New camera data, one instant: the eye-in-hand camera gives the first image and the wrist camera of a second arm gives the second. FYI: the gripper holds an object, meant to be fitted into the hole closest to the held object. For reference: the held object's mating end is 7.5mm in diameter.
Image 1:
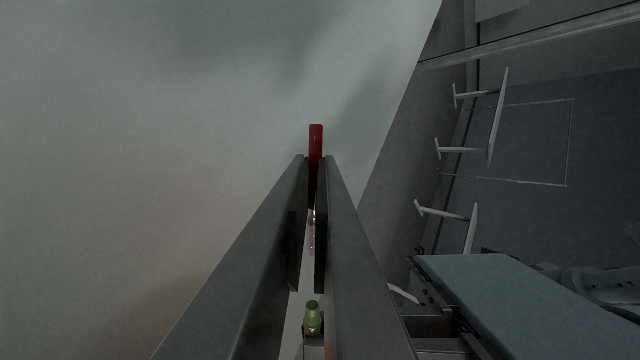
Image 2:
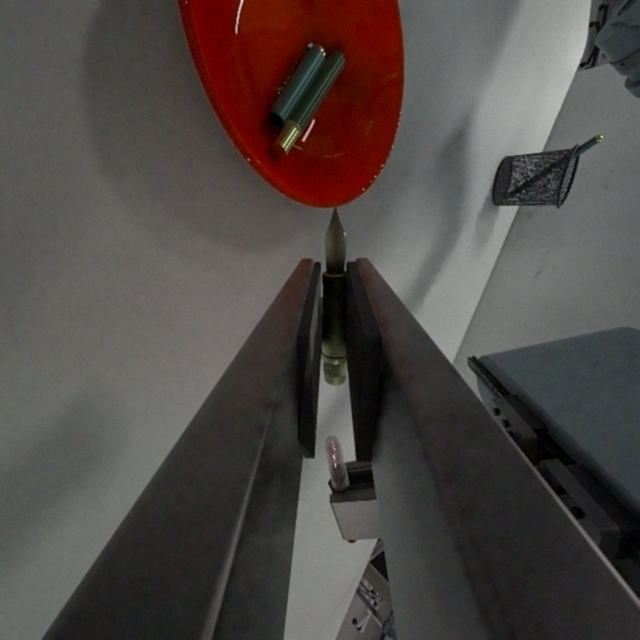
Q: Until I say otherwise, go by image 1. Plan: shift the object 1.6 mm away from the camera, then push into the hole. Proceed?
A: Not yet. That move goes the wrong way. Tilt the object's back end 8.7° away from the camera, pivoting on its leading end. Move the object 1.6 mm toward the camera. Then slide it straight in.

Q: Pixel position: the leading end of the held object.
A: (313, 253)

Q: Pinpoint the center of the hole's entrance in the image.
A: (312, 304)

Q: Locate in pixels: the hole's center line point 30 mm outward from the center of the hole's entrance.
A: (312, 258)

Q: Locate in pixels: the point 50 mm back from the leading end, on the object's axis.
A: (314, 168)

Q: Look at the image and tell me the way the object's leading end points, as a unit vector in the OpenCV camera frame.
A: [-0.03, 0.95, 0.31]

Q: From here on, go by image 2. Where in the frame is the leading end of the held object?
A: (331, 440)

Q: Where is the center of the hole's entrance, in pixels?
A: (335, 379)

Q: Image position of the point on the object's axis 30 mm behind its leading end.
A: (341, 486)

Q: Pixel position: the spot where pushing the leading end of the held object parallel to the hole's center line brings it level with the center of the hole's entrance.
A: (331, 379)

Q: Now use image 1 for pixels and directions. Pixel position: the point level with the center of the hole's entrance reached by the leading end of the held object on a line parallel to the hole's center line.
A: (312, 302)

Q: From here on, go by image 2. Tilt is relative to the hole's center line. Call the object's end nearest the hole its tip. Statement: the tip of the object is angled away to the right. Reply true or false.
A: false

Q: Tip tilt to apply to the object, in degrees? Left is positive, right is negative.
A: -8.7°
